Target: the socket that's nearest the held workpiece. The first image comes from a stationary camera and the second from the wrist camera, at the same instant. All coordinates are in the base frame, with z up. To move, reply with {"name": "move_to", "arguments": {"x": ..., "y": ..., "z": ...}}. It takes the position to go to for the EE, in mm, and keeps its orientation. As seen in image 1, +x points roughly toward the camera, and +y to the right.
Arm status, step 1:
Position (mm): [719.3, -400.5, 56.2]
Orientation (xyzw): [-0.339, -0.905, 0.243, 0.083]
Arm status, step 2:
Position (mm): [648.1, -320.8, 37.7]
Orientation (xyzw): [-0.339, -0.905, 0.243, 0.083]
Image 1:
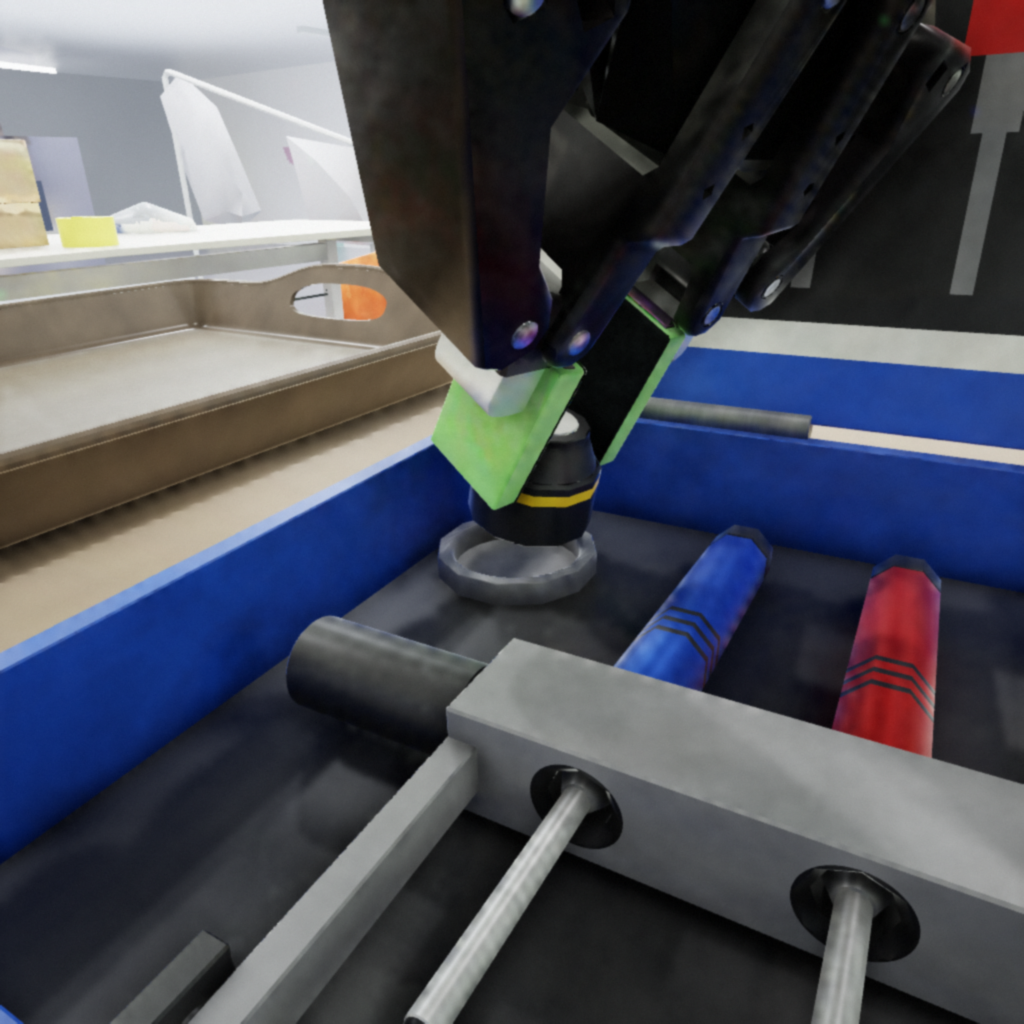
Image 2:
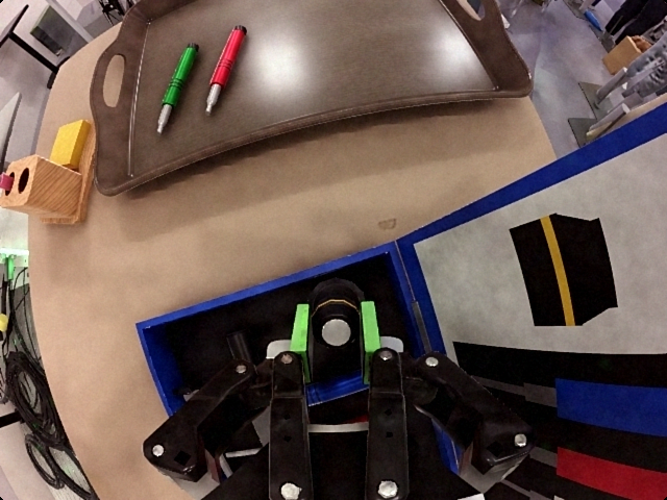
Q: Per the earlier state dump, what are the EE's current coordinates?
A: [648.1, -320.8, 37.7]

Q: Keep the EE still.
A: {"name": "move_to", "arguments": {"x": 648.1, "y": -320.8, "z": 37.7}}
